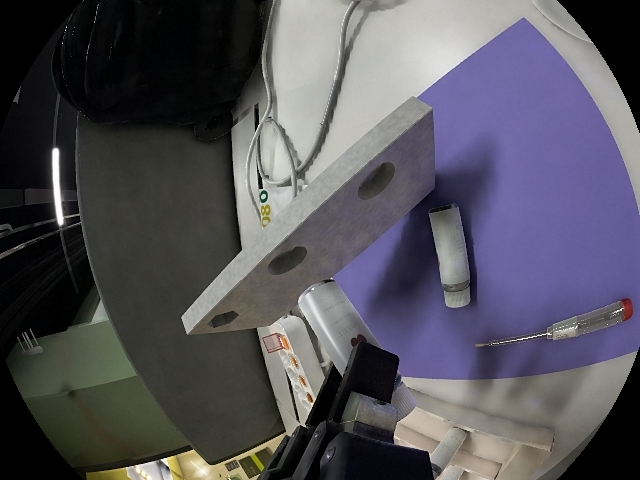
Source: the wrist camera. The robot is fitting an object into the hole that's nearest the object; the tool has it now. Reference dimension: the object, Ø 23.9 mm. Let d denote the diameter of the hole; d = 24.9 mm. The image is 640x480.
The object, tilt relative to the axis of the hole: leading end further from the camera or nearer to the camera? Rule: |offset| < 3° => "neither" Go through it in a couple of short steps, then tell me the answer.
If it were straight, the object would be seen about 74° from end-on
It's seen about 69° from end-on
Its back end leans 74 - 69 = 5° nearer to the camera, so its leading end points further from the camera
Answer: Further

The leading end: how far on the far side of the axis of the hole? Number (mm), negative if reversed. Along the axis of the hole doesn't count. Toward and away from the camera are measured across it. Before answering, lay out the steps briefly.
Leading end at x=316, y=291, hole at x=287, y=261
Gap along the axis ≈ 21.7 mm
Pushed straight in, it lands at x=296, y=260
Its miss has a component of 3.7 px further from the camera
Scale that way ≈ 0.76 px/mm
Offset = 3.7 / 0.76 = 4.9 mm
Answer: 4.9
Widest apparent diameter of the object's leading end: 43 px
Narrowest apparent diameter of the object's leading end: 15 px
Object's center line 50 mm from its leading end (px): x=368, y=371
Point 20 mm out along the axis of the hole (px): x=305, y=291
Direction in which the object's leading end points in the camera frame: [-0.50, -0.70, 0.51]
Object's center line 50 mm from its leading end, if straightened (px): x=368, y=369
